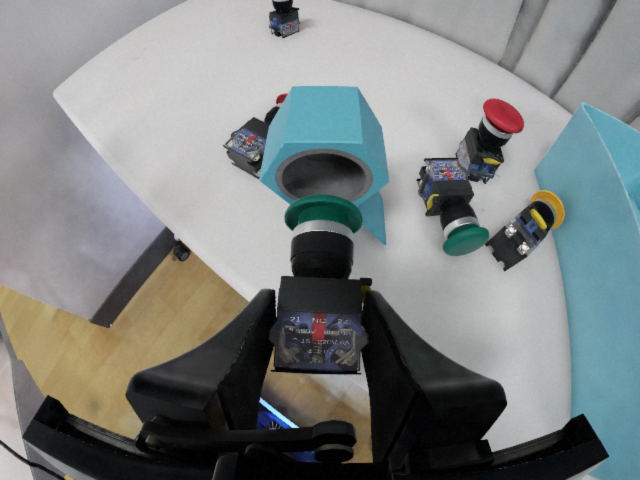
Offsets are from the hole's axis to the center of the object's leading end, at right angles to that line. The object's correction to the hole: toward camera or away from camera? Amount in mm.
Toward camera, 3.4 mm.
